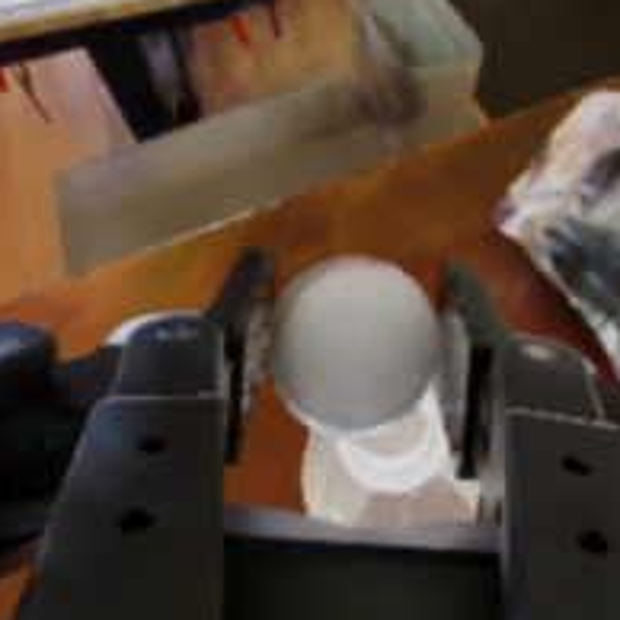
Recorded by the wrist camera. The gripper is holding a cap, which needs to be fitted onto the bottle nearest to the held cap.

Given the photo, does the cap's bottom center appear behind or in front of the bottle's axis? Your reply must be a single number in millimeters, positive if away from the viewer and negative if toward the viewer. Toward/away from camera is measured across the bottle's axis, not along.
-7.9
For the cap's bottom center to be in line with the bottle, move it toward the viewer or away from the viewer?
away
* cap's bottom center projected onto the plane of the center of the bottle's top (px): (377, 449)
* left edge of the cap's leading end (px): (272, 373)
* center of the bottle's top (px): (388, 414)
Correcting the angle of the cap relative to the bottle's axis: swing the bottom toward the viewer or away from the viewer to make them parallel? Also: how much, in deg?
toward, 15°
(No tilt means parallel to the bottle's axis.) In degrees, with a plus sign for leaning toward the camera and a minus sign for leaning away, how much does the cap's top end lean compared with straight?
+15°
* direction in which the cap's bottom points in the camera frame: [-0.05, 0.45, 0.89]
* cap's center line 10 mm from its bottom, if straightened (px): (346, 330)
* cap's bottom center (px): (352, 353)
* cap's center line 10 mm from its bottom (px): (353, 343)
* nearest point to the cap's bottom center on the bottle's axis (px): (367, 310)
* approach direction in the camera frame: [0.08, 0.64, 0.76]
